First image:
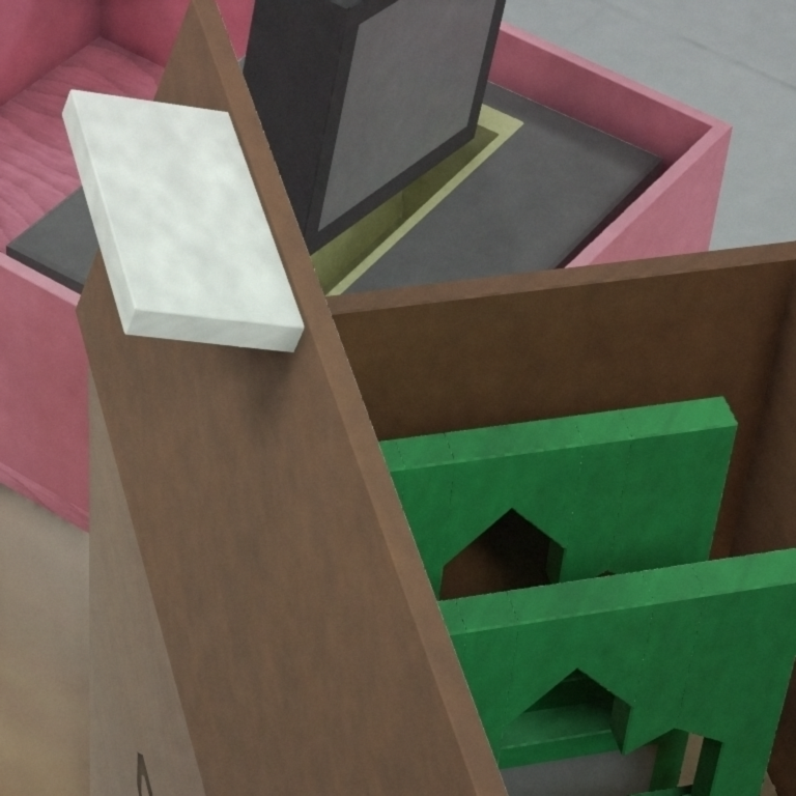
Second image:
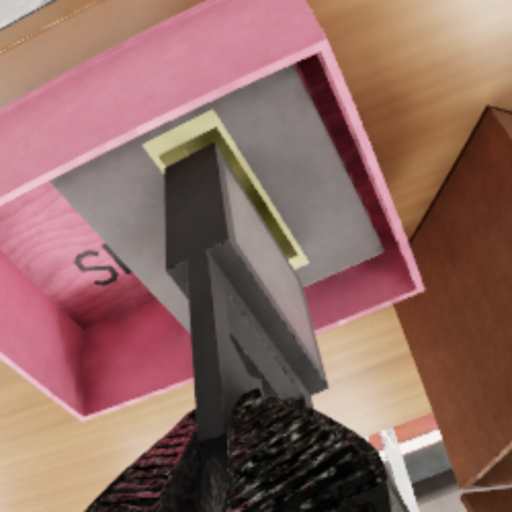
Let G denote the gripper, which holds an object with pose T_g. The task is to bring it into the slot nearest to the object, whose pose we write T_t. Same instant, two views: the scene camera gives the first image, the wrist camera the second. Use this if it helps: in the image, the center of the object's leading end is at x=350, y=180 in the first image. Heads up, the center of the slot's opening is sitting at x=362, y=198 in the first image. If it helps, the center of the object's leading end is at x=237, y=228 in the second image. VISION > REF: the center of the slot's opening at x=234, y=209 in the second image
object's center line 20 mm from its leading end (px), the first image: x=369, y=87
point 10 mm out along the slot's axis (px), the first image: x=366, y=156
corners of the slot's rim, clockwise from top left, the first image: x=215, y=266, x=412, y=94, x=500, y=134, x=308, y=311
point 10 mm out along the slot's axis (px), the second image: x=238, y=230
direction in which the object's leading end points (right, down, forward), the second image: [-0.09, -0.58, 0.81]
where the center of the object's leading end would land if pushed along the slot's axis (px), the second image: x=234, y=216
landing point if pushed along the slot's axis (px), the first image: x=348, y=203
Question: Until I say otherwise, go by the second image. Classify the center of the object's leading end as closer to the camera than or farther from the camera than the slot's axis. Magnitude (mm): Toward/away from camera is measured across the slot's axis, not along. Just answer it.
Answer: 3.3 mm farther
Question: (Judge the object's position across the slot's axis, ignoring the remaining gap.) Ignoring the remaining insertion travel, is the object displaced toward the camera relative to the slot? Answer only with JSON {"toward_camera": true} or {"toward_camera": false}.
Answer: {"toward_camera": false}
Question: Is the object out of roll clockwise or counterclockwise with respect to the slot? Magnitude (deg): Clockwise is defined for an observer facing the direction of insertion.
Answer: 1° counterclockwise
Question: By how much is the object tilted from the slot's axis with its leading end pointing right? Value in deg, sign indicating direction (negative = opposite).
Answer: +1
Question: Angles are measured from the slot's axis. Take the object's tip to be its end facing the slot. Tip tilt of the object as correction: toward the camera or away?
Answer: As correction, the tip should be tilted 9° toward the camera.
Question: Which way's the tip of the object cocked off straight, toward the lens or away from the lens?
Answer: Away
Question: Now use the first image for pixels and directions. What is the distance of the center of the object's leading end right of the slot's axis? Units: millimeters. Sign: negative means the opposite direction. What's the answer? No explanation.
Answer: -2.6
